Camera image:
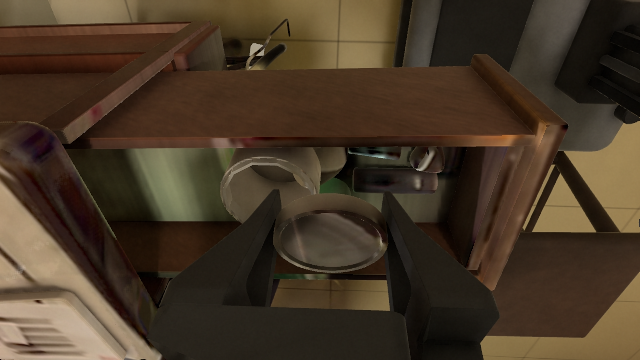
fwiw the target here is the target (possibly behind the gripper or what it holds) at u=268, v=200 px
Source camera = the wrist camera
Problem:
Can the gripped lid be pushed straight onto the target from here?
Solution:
Not yet. Swing the gripped lid's rear end 10° to the near side, pivoting on its leading end. Move the gripped lid 31.7 mm left. Then guide it straight on.

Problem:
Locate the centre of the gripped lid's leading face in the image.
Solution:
(330, 229)

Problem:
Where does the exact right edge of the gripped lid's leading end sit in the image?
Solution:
(384, 234)

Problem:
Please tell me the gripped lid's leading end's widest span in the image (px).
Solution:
111 px

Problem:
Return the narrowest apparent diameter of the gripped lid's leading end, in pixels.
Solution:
64 px

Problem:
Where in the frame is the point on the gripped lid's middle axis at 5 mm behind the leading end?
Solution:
(330, 237)

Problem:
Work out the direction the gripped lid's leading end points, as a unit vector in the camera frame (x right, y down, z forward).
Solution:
[0.04, -0.73, 0.68]

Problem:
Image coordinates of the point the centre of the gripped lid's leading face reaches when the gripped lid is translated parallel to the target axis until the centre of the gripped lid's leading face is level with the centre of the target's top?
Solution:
(330, 209)
